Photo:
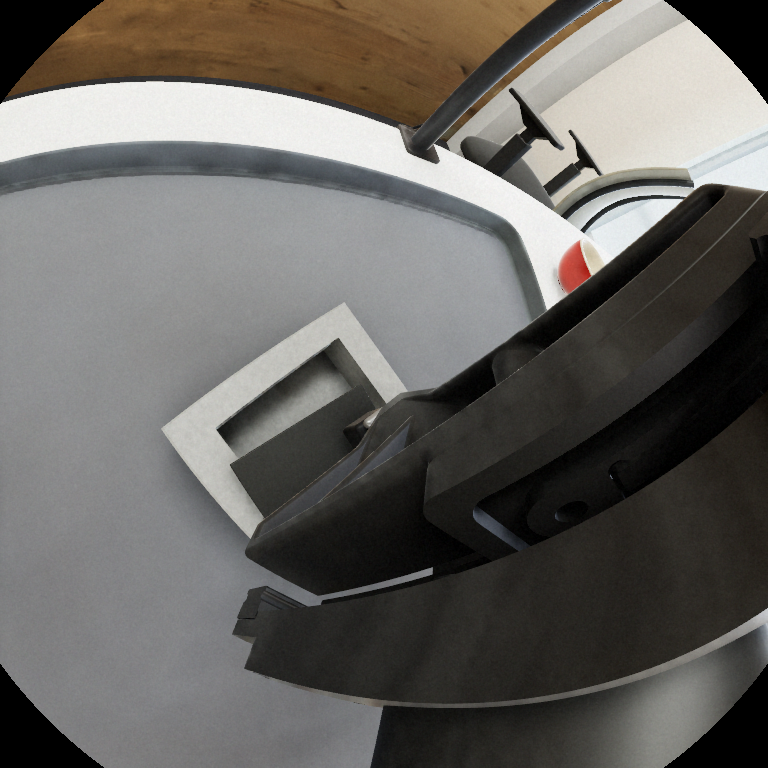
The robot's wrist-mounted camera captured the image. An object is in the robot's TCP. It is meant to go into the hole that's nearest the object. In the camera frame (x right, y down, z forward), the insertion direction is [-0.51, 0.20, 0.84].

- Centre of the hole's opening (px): [322, 433]
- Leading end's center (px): [334, 479]
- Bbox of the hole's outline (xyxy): [214, 337, 409, 537]
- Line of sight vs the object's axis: 22°
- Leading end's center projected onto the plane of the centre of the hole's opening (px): [332, 478]

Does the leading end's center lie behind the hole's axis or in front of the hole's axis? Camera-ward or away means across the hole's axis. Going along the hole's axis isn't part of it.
Behind

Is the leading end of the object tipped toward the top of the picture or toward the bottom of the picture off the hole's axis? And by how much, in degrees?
Down, 1°

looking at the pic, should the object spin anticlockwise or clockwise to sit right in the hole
anticlockwise
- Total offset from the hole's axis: 21.0 mm
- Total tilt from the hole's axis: 1°
